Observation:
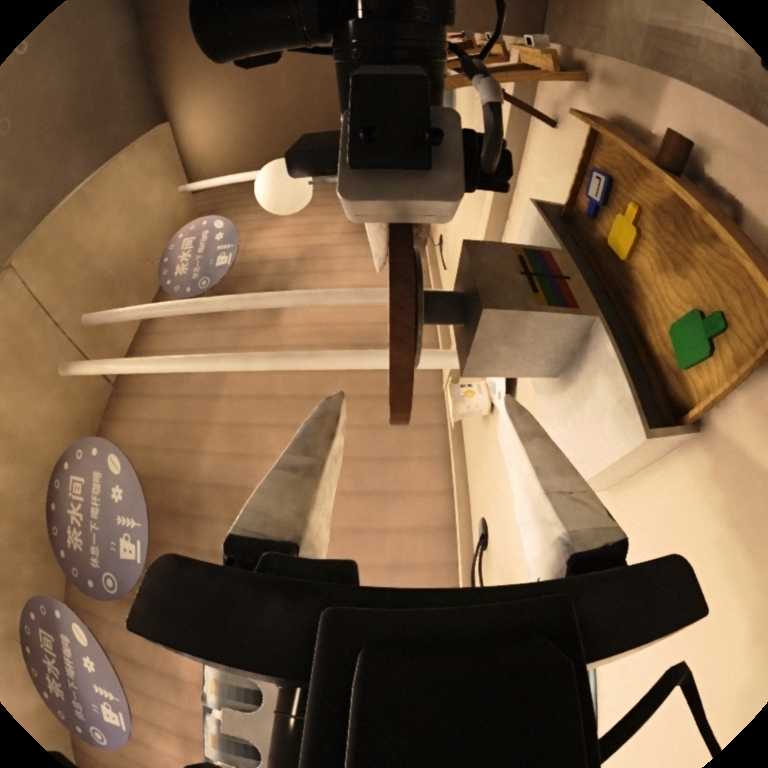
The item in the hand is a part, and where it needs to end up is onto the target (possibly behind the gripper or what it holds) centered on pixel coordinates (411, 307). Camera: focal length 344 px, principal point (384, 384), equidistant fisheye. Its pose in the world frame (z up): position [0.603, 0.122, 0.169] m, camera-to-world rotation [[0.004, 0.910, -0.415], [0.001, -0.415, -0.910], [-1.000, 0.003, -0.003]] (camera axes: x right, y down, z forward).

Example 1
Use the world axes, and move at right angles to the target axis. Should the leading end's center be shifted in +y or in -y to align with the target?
-y
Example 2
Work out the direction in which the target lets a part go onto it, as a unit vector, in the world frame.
[0.00, 0.00, -1.00]
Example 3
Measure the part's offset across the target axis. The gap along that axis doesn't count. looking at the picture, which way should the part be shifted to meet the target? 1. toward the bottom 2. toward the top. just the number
2
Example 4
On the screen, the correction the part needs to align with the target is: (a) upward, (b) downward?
(a) upward
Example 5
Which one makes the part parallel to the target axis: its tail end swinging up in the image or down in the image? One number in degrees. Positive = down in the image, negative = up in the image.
0
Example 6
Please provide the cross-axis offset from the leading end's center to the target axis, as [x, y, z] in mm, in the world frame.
[-6.3, -2.6, 0.0]
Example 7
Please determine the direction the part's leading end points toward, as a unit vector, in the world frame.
[0.01, 0.01, -1.00]
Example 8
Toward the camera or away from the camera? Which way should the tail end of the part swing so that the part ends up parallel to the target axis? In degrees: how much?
toward, 1 degree
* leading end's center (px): (406, 312)
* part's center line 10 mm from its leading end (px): (390, 312)
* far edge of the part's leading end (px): (402, 311)
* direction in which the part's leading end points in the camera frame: [1.00, 0.00, -0.01]
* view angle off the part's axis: 87 degrees
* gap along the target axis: 4 mm
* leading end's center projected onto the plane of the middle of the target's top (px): (412, 312)
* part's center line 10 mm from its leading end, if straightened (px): (390, 312)
